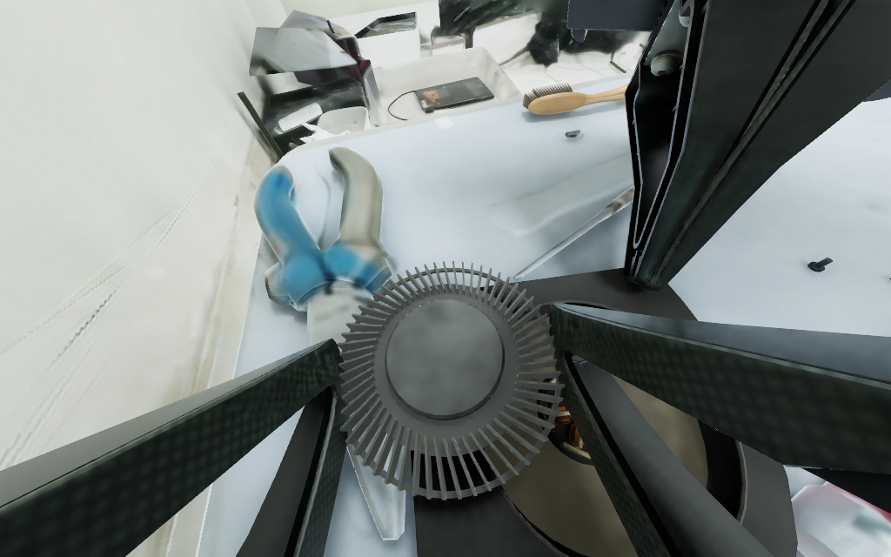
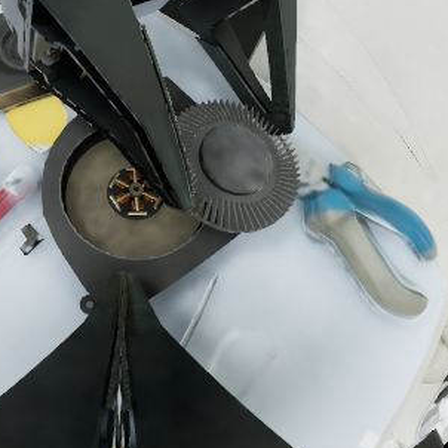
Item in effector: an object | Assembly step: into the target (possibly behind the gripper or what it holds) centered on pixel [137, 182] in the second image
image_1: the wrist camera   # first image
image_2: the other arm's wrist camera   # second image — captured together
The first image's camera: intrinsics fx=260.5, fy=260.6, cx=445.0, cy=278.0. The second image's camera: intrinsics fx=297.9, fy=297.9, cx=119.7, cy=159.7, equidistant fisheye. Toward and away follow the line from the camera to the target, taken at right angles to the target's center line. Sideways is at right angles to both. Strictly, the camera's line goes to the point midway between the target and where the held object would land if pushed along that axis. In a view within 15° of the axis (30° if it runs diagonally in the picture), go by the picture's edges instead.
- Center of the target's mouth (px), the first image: [595, 407]
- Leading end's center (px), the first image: [445, 357]
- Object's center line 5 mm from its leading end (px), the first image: [443, 350]
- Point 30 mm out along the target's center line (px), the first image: [669, 381]
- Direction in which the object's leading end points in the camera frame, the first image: [0.10, 0.56, 0.82]
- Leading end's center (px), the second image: [233, 162]
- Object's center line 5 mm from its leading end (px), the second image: [237, 156]
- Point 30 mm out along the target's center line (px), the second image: [140, 140]
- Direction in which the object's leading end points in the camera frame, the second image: [-0.01, 0.49, 0.87]
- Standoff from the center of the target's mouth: 5.5 mm
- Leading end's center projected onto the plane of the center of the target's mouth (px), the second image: [229, 168]
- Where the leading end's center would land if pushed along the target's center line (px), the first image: [447, 362]
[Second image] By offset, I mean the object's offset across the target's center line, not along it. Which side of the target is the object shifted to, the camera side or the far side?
The far side, 22.0 mm.
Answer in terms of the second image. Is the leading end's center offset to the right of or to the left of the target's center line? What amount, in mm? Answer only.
33.1 mm right
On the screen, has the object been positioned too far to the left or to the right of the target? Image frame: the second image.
It has been positioned too far to the right.
